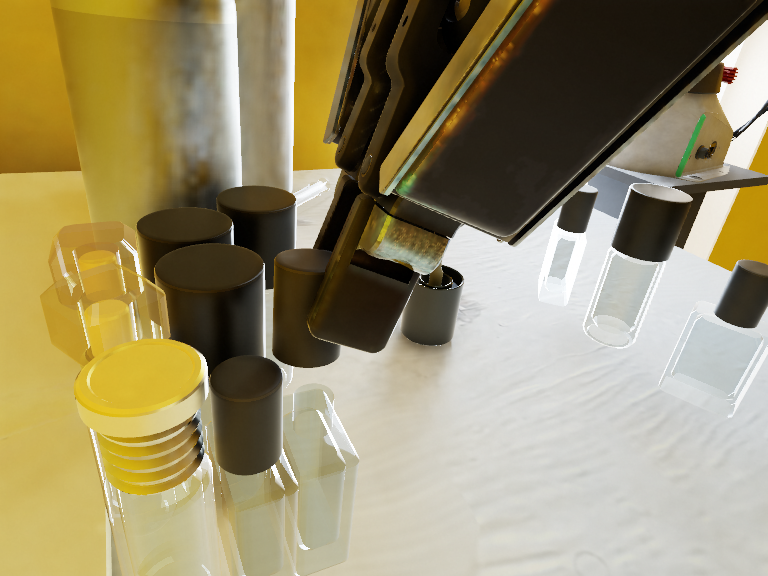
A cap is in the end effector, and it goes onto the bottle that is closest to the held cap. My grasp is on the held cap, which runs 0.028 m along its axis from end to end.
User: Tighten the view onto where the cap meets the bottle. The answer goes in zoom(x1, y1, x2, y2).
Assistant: zoom(180, 230, 430, 480)
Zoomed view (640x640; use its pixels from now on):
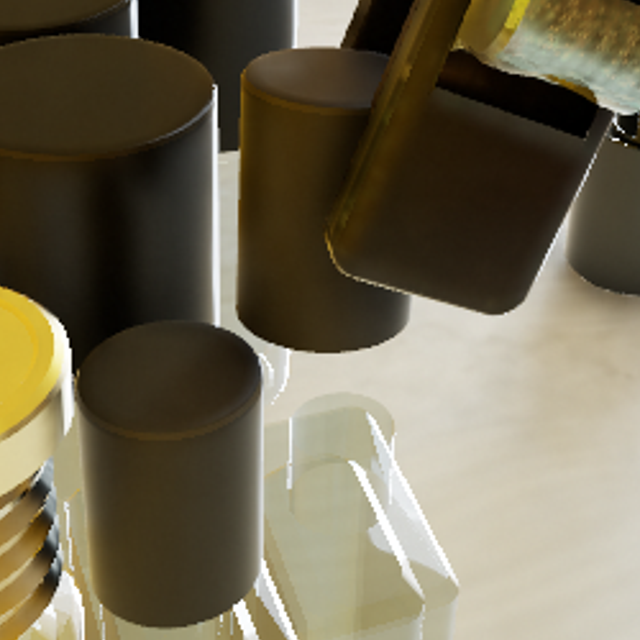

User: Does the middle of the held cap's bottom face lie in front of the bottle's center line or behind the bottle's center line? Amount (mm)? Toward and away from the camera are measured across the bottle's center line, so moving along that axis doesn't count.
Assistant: in front, 1.6 mm

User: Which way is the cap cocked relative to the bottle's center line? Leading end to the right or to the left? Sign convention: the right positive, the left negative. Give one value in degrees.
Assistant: -1

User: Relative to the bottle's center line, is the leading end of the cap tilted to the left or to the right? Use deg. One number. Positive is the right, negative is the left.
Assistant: -1

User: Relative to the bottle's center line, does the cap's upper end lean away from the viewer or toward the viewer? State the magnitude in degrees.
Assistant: away, 7°

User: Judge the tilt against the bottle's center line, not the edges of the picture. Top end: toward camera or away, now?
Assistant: away

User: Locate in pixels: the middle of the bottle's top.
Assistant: (342, 426)

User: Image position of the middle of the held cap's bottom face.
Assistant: (324, 307)

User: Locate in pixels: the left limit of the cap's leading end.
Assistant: (236, 304)

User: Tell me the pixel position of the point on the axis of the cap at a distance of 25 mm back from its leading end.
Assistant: (335, 96)

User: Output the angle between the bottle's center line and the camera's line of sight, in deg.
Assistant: 49°

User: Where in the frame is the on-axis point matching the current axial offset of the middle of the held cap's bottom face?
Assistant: (348, 299)

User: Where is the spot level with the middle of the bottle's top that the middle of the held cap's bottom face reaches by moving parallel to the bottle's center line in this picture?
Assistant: (320, 435)
